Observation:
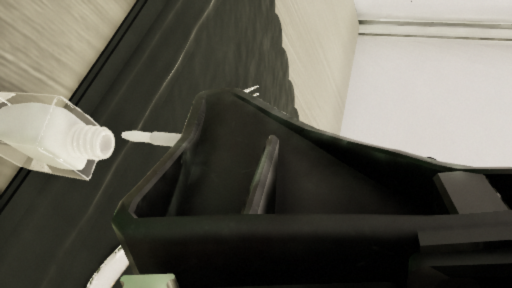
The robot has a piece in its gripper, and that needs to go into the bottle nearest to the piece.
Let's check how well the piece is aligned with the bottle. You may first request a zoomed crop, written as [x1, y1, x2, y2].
[80, 70, 190, 180]
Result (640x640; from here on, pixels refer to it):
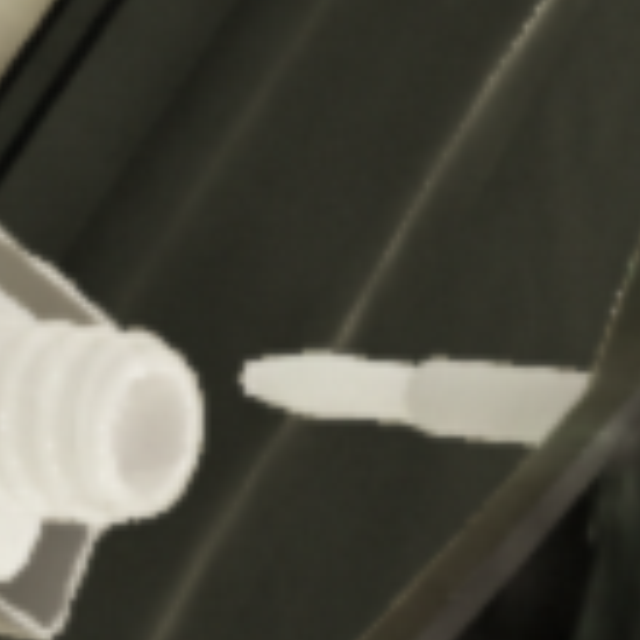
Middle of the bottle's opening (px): (153, 432)
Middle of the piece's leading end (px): (253, 378)
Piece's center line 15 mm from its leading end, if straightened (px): (474, 404)
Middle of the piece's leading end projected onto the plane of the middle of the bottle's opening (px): (180, 369)
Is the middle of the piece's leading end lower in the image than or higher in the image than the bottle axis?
Higher
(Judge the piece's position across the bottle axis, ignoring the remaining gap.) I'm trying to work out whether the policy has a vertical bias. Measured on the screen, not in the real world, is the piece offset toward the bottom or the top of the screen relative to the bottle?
Top
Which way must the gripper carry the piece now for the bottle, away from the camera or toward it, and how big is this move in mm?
Toward the camera, 1.9 mm.
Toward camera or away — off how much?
1.9 mm away from the camera.
